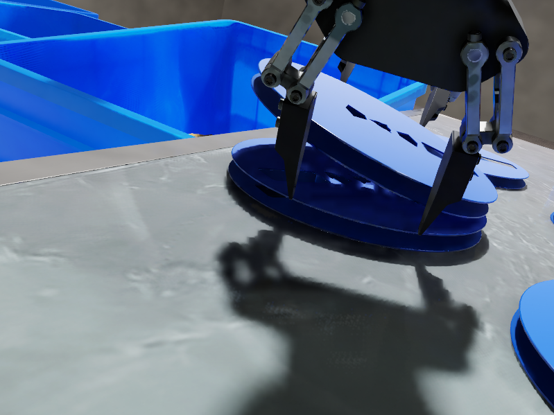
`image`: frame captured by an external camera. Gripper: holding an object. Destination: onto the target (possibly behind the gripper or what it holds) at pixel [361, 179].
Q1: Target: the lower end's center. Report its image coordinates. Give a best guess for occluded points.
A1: (373, 140)
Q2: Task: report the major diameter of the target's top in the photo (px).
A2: 265 px
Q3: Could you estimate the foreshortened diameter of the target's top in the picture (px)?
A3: 66 px
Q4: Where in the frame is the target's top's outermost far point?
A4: (368, 154)
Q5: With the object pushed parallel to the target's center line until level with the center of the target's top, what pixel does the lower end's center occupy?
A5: (362, 179)
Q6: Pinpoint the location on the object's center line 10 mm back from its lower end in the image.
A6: (381, 127)
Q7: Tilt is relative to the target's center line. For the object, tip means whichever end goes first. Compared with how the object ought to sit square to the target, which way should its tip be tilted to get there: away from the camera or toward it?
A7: Toward it
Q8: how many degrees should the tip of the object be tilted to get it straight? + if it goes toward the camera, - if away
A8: +3°
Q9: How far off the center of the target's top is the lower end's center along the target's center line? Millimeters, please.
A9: 27.7 mm
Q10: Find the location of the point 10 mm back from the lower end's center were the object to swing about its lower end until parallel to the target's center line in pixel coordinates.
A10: (378, 126)
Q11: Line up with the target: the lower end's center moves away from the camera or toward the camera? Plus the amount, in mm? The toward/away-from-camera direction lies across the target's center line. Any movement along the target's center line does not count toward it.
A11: Unclear from this view: probably between 3.0 mm toward and 9.0 mm away. A closer look or another angle would help.
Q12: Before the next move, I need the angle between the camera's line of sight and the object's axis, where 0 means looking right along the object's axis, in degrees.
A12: 77 degrees
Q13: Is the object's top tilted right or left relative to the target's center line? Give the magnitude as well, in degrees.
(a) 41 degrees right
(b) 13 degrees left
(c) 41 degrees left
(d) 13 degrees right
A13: d
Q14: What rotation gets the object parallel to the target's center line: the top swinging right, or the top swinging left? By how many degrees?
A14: left, 13 degrees
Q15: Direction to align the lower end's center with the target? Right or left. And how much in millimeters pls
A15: left, 0.8 mm
